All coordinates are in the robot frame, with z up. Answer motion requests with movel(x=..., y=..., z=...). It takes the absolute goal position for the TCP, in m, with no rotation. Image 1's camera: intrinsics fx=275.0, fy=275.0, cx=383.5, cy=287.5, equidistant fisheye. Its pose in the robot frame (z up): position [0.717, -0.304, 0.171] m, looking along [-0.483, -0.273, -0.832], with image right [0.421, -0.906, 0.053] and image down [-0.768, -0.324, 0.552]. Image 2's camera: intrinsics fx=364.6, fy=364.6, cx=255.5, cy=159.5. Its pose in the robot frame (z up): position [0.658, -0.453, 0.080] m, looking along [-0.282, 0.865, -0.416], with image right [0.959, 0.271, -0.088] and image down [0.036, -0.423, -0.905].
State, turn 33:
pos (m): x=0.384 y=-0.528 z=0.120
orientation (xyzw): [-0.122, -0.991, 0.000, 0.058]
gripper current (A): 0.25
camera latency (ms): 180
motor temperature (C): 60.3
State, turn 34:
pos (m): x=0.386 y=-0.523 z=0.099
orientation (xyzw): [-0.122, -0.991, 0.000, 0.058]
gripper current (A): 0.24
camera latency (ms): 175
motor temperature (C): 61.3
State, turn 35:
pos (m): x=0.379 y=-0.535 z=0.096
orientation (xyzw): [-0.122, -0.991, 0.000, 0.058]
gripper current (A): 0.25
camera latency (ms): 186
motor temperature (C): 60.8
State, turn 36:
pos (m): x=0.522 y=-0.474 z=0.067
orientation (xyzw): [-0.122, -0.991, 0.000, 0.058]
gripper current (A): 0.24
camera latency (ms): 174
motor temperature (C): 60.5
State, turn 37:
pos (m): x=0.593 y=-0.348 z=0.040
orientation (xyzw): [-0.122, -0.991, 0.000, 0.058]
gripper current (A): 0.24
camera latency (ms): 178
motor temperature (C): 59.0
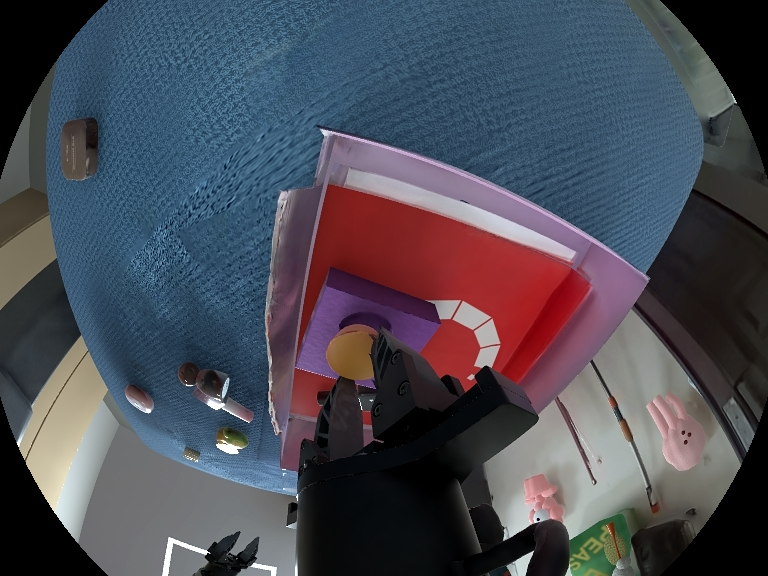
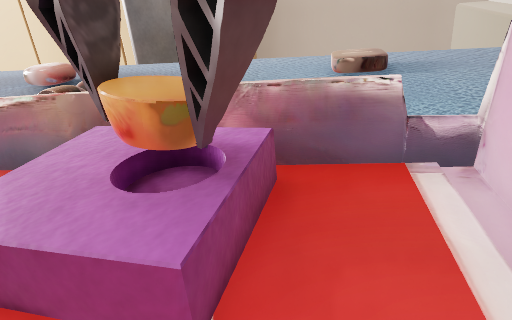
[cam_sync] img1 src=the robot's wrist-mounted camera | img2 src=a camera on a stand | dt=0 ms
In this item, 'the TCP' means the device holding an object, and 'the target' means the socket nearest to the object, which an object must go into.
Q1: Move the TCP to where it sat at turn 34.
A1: movel(x=0.386, y=-0.523, z=0.099)
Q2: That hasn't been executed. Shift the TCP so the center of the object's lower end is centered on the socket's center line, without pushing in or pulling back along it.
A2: movel(x=0.595, y=-0.352, z=0.040)
